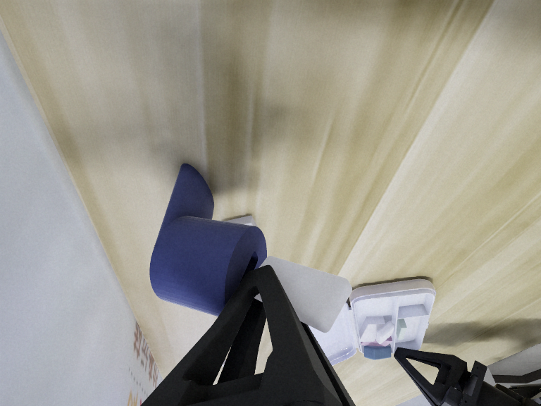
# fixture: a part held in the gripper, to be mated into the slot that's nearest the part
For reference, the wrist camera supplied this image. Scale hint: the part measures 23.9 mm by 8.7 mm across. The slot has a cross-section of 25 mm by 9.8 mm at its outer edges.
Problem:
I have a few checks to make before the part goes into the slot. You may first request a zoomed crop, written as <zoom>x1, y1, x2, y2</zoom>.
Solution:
<zoom>240, 170, 400, 330</zoom>
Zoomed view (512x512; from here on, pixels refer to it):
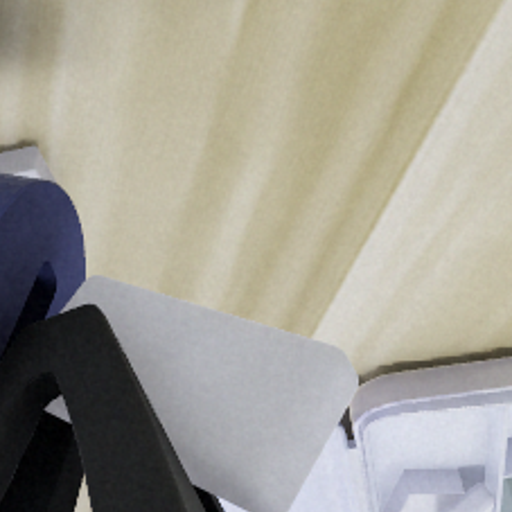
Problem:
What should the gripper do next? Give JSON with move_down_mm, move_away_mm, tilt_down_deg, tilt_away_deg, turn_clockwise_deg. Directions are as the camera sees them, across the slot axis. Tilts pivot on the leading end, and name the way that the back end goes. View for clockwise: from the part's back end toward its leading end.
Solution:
{"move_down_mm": 0.2, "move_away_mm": 0.4, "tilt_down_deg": -6, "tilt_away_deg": 26, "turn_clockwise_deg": -2}
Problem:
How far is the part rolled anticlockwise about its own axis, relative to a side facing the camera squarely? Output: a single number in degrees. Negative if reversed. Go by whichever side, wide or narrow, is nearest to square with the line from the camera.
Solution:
-23
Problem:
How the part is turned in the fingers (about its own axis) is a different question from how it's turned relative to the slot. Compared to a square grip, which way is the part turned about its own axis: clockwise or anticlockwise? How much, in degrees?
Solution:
1° clockwise
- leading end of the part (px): (59, 335)
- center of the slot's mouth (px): (27, 329)
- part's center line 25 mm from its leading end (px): (164, 376)
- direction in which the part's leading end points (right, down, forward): [-0.66, -0.06, 0.75]
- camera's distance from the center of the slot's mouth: 16.6 cm
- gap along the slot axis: 6 mm
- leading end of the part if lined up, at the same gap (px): (60, 336)
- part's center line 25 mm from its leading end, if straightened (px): (201, 366)
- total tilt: 27°
